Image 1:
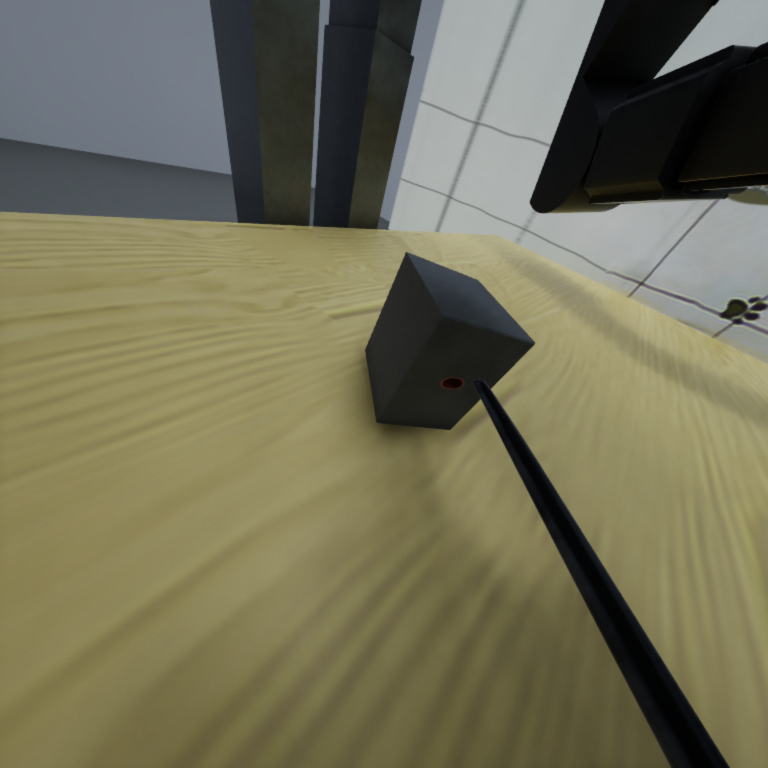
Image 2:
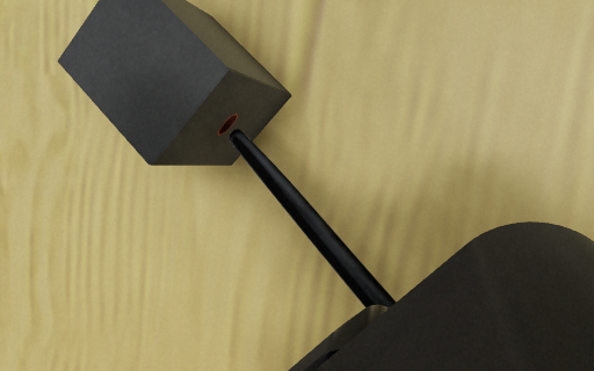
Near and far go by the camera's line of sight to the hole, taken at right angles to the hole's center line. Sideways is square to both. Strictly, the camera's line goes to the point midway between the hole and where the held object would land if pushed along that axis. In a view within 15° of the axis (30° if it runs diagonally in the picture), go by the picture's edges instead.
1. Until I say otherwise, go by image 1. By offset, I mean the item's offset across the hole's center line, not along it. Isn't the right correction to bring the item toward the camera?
No
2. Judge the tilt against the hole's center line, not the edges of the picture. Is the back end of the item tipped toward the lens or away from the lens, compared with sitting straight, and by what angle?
Toward the lens, 3°
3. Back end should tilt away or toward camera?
away
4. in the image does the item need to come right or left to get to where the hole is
left
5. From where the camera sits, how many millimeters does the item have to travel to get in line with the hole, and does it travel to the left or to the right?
7.1 mm, to the left
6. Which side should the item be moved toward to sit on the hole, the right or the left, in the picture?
left
